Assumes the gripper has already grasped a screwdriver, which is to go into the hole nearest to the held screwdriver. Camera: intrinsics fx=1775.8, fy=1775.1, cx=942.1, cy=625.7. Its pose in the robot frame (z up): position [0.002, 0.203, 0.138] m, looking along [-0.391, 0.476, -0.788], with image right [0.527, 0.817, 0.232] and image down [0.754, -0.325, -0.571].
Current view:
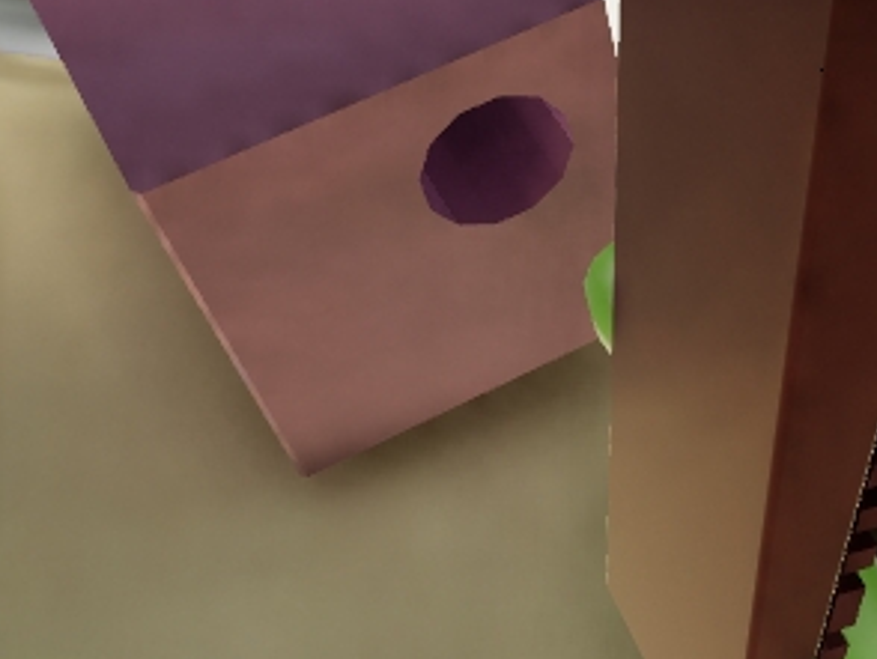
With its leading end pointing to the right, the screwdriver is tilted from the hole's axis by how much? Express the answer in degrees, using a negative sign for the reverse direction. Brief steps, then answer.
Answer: Leading end at [633, 268]
10 mm back along its center line: [680, 354]
If it were straight, that would be at [690, 353]
The difference has a component of 9.5 px to the left
At about 12.57 px/mm, that's 9.5 / 12.57 = 0.8 mm
Its back end leans asin(0.8 / 10) = 5° that way, so its leading end points to the right
=> 5

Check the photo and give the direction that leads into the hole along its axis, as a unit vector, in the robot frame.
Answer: [-1.00, 0.00, 0.00]

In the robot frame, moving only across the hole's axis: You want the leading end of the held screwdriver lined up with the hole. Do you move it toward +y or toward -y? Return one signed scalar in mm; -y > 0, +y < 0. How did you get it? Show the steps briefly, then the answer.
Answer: Move to the right ≈ -4.2 mm, along [0.00, 0.88, 0.47]
Move away from the viewer ≈ -10.6 mm, along [0.00, 0.47, -0.88]
y: -4.2 × 0.88 + -10.6 × 0.47 = -8.7 mm
=> 8.7

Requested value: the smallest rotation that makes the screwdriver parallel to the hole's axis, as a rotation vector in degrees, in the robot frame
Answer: [0, 1, 6]

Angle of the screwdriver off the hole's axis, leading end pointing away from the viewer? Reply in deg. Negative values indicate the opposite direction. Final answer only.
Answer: 4

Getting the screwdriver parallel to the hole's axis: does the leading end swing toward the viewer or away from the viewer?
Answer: Toward

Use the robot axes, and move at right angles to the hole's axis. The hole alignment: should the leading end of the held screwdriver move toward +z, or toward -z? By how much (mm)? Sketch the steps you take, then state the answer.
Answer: Move to the right ≈ -4.2 mm, along [0.00, 0.88, 0.47]
Move away from the viewer ≈ -10.6 mm, along [0.00, 0.47, -0.88]
z: -4.2 × 0.47 + -10.6 × -0.88 = 7.4 mm
=> +z, 7.4 mm

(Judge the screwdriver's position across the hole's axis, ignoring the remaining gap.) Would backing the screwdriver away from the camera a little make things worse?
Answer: Yes

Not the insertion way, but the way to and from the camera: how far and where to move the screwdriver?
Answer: 10.6 mm closer to the camera

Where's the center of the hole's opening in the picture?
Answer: [498, 162]

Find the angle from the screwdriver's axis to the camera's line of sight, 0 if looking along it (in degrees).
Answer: 49 degrees

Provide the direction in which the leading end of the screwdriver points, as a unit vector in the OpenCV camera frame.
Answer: [-0.45, -0.77, 0.45]

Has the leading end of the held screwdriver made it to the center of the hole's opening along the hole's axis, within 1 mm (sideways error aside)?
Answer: No

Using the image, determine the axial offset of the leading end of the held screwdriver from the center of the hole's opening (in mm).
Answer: 7.4 mm

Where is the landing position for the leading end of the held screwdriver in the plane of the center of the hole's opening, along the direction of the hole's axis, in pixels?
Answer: [592, 209]
